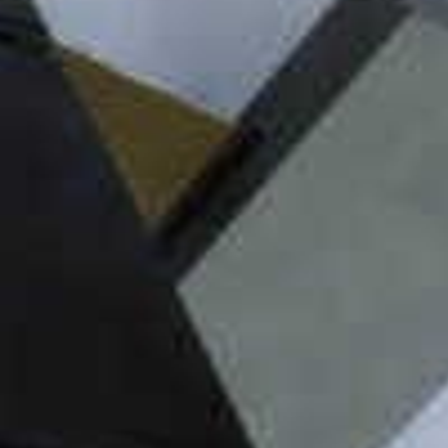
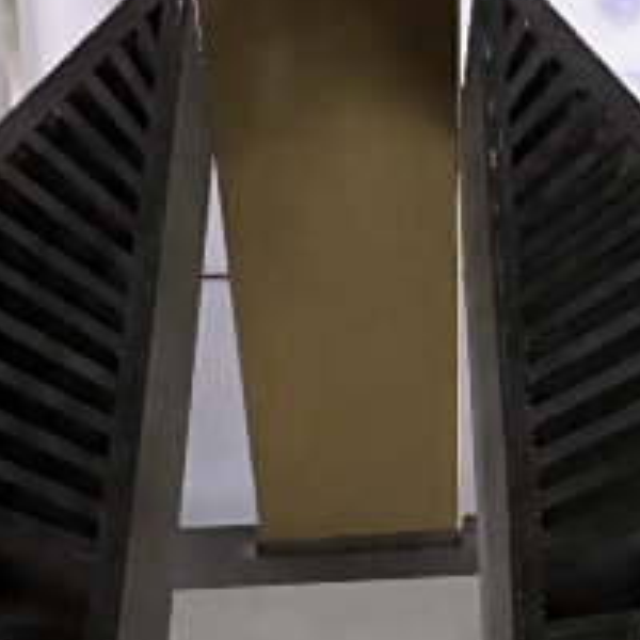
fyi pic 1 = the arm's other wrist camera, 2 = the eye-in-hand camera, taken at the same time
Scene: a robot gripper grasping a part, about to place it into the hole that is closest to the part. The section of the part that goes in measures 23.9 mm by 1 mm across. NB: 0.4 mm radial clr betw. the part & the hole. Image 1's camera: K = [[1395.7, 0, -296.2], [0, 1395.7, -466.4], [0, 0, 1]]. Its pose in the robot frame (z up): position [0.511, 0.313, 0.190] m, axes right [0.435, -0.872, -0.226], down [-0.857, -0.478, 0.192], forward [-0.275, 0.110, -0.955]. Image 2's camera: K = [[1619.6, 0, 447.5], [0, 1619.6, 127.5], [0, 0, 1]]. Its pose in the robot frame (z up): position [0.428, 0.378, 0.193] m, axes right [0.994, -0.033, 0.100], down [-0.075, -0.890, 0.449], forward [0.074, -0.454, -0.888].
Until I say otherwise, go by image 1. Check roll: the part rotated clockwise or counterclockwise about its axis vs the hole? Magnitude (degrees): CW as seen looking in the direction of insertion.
clockwise, 1°
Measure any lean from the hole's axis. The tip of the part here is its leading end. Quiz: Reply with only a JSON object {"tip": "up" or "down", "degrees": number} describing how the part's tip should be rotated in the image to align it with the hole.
{"tip": "up", "degrees": 6}
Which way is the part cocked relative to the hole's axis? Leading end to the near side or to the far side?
near side
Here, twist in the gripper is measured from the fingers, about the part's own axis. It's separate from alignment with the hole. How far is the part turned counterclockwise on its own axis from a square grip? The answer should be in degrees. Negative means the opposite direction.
2
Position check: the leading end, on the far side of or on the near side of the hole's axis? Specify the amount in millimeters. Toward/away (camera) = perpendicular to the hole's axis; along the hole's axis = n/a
0 mm
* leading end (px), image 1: [177, 196]
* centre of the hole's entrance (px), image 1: [195, 206]
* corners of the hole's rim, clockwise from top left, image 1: [256, 122], [265, 135], [135, 288], [129, 274]
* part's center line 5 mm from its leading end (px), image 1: [138, 178]
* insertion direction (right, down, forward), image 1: [0.86, 0.40, 0.30]
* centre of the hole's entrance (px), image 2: [359, 544]
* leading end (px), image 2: [361, 532]
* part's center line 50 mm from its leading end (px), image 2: [341, 207]
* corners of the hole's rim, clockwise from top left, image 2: [254, 542], [461, 532], [462, 546], [254, 556]
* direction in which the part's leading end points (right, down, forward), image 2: [0.01, 0.80, 0.60]
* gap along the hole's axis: 3 mm
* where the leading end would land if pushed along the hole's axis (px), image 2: [360, 541]
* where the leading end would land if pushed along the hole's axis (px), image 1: [195, 203]
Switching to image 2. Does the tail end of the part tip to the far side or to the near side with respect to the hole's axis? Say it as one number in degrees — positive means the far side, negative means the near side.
13
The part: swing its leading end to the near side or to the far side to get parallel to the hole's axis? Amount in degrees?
far side, 13°
